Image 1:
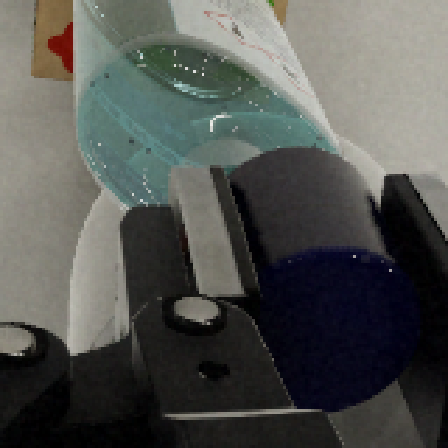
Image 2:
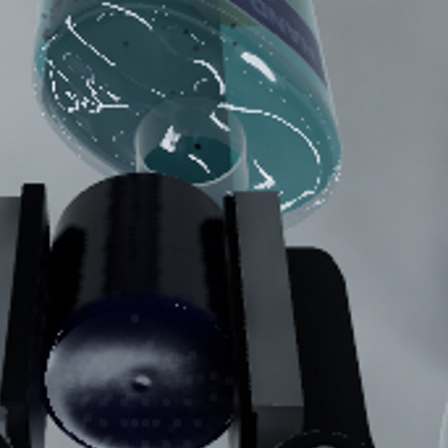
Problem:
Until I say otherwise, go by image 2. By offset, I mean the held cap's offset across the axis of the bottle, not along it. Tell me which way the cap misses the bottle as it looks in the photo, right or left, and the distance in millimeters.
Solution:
Left, 6 millimeters
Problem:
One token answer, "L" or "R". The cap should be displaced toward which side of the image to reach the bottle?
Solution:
R
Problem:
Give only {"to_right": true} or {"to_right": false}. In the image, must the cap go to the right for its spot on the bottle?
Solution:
{"to_right": true}
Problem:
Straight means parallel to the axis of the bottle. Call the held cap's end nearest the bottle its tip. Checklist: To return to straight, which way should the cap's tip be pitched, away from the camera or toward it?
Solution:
The tip should be pitched 4° toward the camera.
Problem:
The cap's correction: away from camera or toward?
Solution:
Toward the camera.
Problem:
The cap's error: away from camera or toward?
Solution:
Away from the camera.
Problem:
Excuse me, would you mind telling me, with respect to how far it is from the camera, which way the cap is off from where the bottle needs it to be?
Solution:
Too far from the camera
